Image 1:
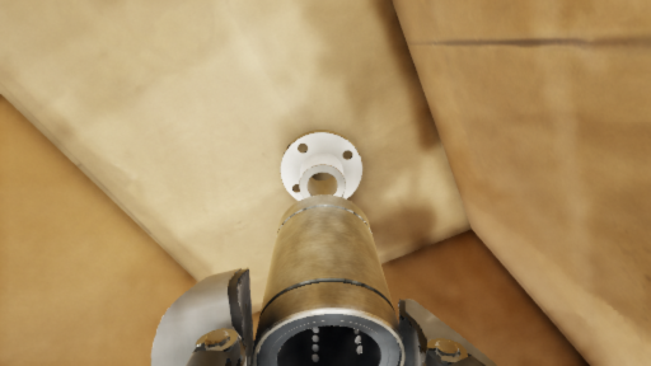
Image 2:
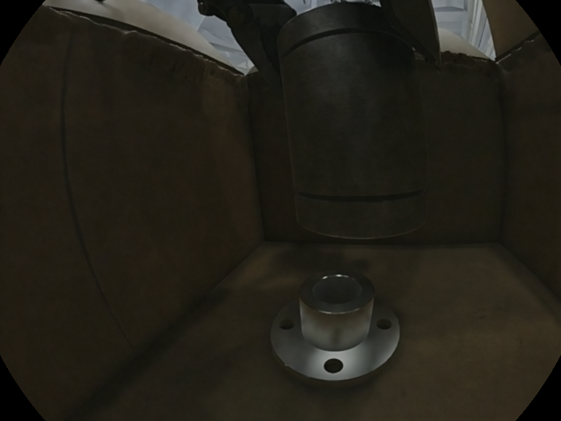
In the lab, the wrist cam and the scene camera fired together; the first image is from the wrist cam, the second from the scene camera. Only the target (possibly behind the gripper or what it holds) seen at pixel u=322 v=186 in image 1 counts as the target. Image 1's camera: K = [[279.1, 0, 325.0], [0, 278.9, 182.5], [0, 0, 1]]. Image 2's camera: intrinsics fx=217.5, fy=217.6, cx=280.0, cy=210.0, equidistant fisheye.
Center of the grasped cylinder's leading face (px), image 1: x=323, y=234
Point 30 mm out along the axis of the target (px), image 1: x=323, y=213
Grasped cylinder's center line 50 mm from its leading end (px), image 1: x=327, y=311
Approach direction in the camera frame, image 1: [-0.04, -0.45, 0.89]
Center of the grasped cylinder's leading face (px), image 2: x=361, y=214
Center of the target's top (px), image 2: x=337, y=288
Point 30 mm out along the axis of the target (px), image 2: x=336, y=209
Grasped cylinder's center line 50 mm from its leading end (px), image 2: x=351, y=83
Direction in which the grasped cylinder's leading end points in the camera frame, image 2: [0.11, 0.96, 0.25]
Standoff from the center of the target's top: 23.8 mm
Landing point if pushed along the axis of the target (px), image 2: x=360, y=267
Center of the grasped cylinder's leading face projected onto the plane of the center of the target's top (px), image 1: x=322, y=211
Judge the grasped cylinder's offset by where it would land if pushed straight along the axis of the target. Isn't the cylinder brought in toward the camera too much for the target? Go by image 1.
No
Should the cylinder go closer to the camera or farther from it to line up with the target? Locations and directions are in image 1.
Closer
